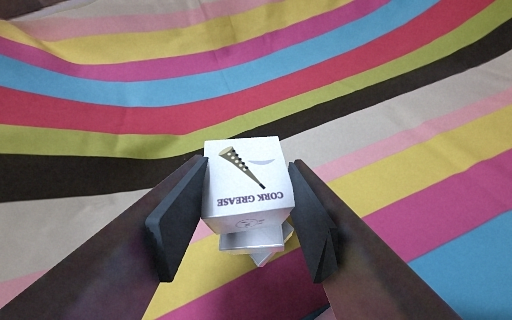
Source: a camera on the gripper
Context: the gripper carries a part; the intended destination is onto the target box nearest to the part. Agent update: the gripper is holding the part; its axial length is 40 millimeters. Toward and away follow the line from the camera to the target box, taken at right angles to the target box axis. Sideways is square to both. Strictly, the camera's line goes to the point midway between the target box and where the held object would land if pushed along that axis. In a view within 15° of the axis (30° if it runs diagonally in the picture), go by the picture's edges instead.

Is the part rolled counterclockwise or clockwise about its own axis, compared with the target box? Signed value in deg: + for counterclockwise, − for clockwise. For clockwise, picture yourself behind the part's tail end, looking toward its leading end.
5.6
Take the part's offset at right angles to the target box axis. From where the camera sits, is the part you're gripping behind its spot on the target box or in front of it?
Behind
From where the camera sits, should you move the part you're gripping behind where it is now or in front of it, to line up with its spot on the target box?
In front
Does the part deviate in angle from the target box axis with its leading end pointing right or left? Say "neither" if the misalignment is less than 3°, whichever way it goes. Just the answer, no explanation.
Left
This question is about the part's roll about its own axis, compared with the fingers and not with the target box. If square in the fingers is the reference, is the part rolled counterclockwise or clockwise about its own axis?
Counterclockwise
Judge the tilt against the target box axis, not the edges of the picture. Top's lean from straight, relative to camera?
5.6° toward the camera.
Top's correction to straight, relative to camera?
5.6° away from the camera.
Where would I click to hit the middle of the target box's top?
(249, 210)
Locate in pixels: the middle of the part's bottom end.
(245, 199)
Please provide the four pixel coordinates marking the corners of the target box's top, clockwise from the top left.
(223, 183), (275, 177), (285, 246), (217, 251)
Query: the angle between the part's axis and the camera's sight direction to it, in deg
20.4
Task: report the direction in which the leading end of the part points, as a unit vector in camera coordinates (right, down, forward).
[-0.06, 0.57, 0.82]
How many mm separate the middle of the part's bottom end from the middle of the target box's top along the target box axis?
4.3 mm
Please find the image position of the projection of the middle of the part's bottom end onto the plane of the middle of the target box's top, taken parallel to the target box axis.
(246, 201)
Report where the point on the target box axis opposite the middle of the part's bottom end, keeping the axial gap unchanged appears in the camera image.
(248, 208)
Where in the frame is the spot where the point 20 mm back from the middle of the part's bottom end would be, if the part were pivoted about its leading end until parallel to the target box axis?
(239, 186)
